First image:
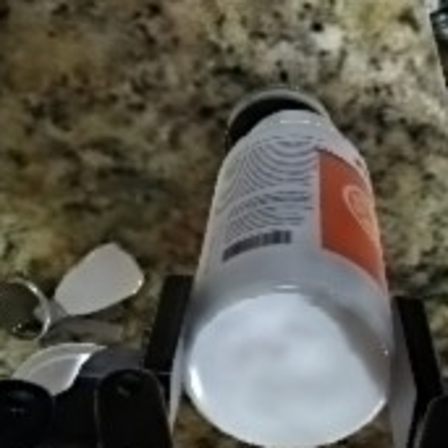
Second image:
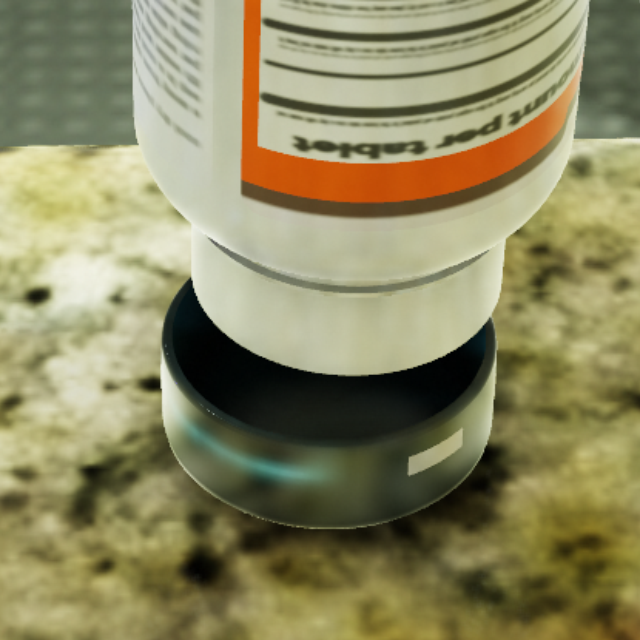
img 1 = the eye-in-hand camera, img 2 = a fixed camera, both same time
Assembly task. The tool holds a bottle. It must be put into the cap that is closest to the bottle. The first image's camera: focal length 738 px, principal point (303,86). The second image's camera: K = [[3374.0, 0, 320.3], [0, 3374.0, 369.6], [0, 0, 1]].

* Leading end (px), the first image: (295,156)
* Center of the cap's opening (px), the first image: (279,148)
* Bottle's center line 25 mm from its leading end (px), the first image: (294,193)
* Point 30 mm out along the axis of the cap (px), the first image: (277,190)
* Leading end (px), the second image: (346,270)
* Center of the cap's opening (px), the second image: (329,333)
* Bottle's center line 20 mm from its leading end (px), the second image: (352,138)
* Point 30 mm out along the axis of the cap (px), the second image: (333,132)
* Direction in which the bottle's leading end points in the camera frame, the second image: [-0.03, 0.74, 0.68]
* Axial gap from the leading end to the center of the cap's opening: 5.3 mm
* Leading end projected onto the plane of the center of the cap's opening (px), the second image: (345,304)
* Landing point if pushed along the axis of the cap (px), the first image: (295,149)
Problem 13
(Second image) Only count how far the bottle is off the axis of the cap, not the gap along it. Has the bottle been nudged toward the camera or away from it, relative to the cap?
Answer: Away from it
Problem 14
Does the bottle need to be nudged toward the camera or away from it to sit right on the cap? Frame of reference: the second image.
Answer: Toward it
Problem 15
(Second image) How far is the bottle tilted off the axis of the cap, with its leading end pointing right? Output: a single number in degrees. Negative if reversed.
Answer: -0.9
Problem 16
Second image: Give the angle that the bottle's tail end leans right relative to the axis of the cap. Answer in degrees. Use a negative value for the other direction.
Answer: 0.9
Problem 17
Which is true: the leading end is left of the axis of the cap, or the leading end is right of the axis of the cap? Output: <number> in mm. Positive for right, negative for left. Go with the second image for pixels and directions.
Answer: 1.9
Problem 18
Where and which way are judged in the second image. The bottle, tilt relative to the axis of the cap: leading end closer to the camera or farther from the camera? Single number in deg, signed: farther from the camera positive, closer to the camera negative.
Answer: 0.9
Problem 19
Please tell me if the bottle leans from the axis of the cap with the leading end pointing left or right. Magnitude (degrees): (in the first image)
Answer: 0.7° right
